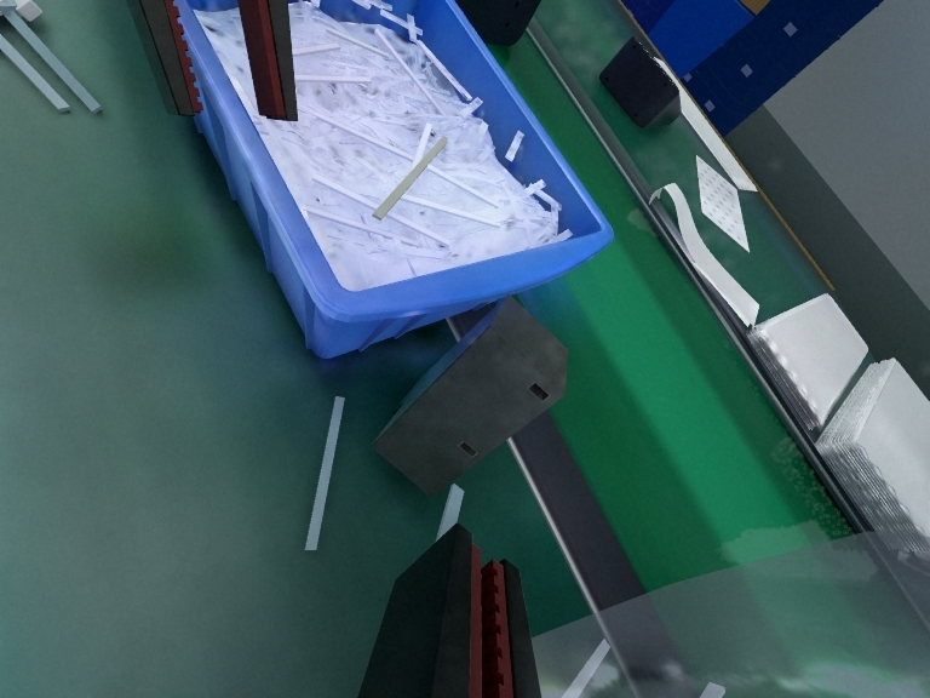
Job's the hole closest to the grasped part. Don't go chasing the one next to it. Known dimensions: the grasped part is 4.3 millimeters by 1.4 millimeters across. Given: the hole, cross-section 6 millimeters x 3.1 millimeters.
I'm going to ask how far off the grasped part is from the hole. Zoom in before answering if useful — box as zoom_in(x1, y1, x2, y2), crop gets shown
zoom_in(400, 410, 530, 540)
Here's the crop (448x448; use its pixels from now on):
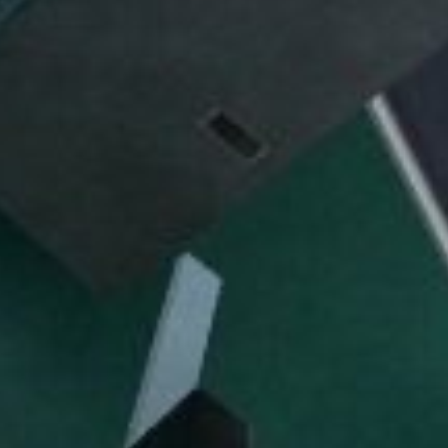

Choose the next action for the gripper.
Swing the grasped part's back end 5° left, pivoting on its leading end. Shift the grasped part 1.7 mm left. Then guide it straight in.
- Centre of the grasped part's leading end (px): [199, 269]
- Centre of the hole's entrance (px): [233, 135]
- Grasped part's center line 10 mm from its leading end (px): [175, 358]
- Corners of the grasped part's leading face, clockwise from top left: [177, 259], [186, 252], [221, 279], [211, 286]
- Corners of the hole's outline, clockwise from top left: [203, 124], [221, 109], [264, 146], [245, 161]
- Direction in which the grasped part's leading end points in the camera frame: [0.18, -0.44, 0.88]
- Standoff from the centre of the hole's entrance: 18.4 mm
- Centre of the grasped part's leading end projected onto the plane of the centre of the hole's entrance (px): [248, 142]
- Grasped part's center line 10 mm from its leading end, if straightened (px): [166, 354]
